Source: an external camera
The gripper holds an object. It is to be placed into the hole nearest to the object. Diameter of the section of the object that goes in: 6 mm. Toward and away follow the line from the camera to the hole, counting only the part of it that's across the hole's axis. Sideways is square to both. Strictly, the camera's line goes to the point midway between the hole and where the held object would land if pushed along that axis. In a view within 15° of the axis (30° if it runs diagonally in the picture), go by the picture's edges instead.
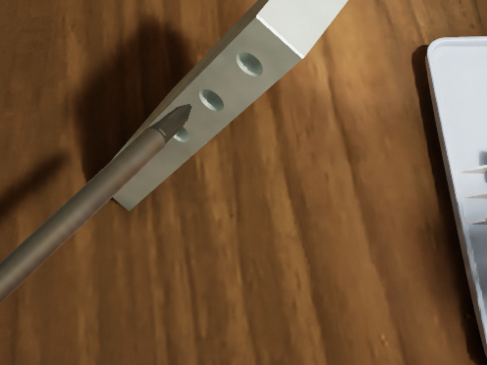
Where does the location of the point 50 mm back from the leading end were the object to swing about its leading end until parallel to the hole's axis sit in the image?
x=63, y=258

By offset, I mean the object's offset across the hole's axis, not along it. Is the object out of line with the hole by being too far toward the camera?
Yes

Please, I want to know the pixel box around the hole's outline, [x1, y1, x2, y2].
[199, 89, 223, 111]

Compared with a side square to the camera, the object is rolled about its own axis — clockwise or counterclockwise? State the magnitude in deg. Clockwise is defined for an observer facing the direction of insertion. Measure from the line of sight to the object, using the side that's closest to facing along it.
Clockwise, 6°

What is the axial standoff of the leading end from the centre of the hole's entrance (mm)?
6.0 mm

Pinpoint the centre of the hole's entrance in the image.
x=211, y=100

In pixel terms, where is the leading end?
x=189, y=105

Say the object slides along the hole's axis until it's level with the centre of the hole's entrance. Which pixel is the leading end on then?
x=203, y=89

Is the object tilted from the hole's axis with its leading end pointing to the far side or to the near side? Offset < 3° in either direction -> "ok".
Far side

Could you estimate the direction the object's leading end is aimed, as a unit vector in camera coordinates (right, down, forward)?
[0.49, -0.52, 0.70]

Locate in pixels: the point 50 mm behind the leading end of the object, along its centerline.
x=58, y=227
